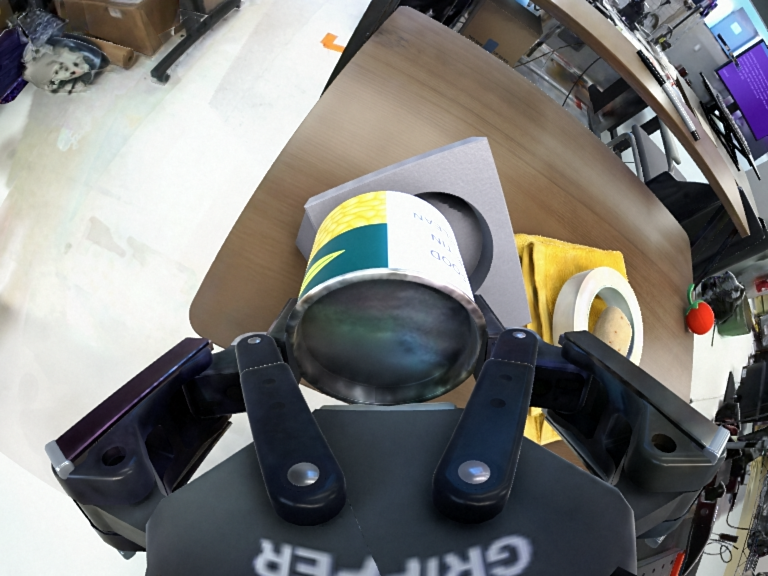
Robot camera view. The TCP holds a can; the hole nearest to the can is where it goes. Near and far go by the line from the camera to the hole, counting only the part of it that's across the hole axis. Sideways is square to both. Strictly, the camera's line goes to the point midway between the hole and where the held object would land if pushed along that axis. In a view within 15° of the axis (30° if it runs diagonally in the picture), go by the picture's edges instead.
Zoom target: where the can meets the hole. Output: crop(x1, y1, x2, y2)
crop(140, 80, 580, 520)
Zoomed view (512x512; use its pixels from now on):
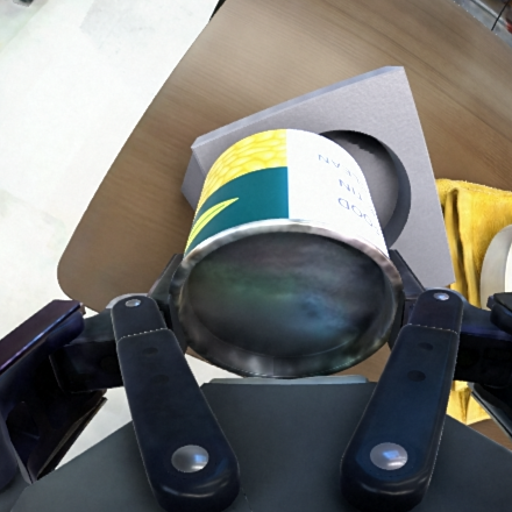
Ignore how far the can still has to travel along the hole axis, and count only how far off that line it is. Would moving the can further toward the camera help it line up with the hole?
No
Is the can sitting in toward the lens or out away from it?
in
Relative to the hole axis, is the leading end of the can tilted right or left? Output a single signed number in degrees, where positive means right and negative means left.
10
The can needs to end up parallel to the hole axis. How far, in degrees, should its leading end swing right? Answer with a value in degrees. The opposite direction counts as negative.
-10
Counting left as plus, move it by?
-20 mm
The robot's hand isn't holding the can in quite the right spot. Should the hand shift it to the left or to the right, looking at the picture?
It should shift it to the right.
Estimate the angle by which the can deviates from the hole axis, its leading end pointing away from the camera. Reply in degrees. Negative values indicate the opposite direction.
-12
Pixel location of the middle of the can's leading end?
(285, 205)
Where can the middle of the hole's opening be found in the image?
(340, 205)
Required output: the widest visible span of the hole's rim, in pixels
150
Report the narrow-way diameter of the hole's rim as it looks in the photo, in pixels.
139
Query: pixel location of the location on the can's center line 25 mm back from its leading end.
(285, 247)
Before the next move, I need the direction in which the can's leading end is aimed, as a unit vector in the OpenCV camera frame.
[0.00, -0.63, 0.78]
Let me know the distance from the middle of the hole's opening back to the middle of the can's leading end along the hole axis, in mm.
13
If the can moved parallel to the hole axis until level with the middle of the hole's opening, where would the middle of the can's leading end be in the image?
(282, 195)
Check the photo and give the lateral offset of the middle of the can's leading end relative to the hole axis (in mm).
25
